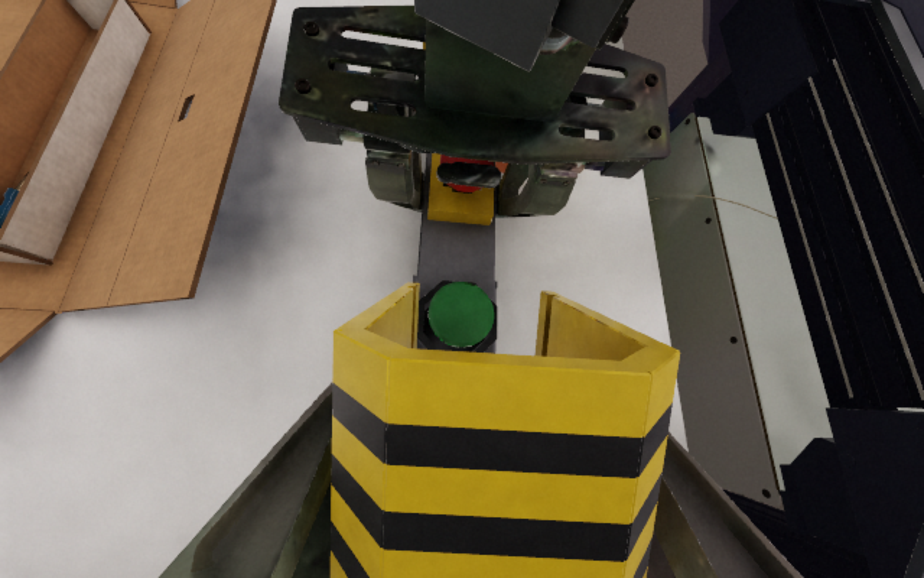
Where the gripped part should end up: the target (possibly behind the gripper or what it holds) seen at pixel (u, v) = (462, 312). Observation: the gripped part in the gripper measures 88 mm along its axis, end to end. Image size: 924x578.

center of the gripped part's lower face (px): (476, 346)
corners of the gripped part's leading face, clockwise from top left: (407, 282), (553, 291), (541, 408), (402, 400)
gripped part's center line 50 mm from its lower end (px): (485, 405)
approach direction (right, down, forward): [-0.12, 0.27, 0.95]
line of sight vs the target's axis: 14°
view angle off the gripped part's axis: 18°

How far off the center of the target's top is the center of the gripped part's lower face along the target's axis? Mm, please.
Unclear when looking along the axis: probably 10 to 27 mm. A look from the side would settle it.
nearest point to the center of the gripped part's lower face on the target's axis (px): (467, 303)
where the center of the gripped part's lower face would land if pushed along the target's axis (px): (469, 350)
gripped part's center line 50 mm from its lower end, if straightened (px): (507, 327)

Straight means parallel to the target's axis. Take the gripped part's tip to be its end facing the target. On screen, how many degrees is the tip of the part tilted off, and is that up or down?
23°, up

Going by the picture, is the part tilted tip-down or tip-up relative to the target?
tip-up

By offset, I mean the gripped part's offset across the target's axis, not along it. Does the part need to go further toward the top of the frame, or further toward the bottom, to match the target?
Further toward the top

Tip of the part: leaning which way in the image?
Right
